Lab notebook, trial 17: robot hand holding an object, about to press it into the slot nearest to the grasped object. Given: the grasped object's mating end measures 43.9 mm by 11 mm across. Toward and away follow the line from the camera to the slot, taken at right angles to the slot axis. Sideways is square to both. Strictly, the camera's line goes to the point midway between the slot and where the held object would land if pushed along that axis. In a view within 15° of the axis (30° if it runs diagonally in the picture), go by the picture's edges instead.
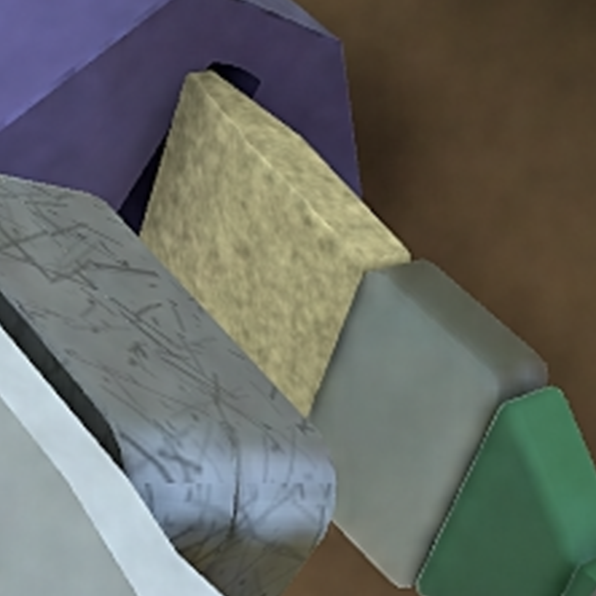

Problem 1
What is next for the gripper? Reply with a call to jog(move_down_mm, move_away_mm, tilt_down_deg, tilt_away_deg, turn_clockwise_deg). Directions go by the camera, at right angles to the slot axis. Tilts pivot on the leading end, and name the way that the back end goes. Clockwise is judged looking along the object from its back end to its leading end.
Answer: jog(0.0, 0.6, 1, 0, 20)
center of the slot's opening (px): [163, 188]
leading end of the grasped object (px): [164, 189]
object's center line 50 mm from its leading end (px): [367, 381]
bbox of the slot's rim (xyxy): [62, 58, 265, 307]
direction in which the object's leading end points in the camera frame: [-0.67, -0.59, 0.45]
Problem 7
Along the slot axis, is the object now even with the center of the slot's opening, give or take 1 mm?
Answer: yes
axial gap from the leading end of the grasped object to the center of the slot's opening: 0.5 mm
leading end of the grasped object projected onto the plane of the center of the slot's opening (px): [162, 187]
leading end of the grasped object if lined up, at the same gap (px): [165, 190]
